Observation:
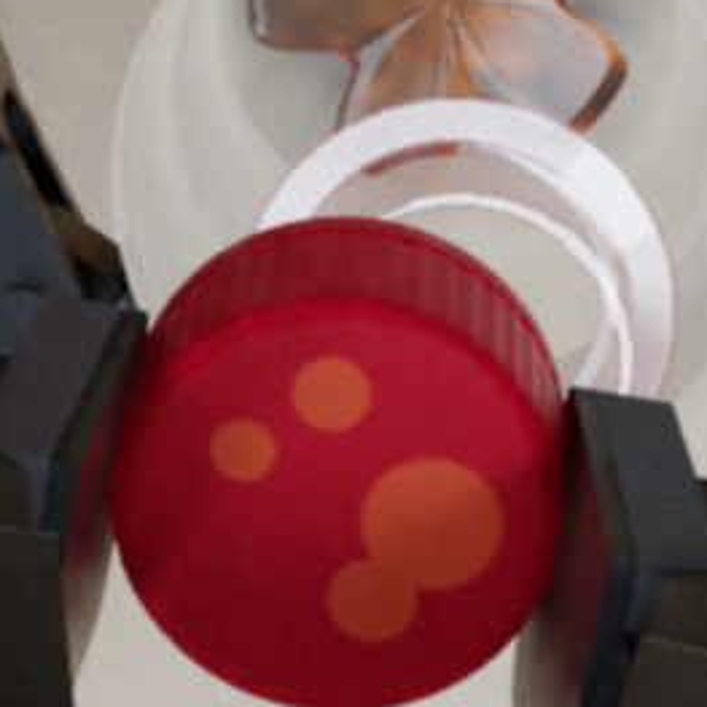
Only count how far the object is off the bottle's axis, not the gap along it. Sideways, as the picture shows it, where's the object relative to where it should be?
Too far left
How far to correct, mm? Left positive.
-7.4 mm
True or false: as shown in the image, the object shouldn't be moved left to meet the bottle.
True
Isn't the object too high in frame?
No
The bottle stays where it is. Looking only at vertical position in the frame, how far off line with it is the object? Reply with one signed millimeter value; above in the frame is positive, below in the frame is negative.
-2.6 mm
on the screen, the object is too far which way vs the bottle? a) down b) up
a
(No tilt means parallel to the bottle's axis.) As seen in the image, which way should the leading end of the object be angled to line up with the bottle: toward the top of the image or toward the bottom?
bottom
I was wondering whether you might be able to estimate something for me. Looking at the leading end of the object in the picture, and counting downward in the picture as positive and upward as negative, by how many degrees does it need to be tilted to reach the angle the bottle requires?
+7°
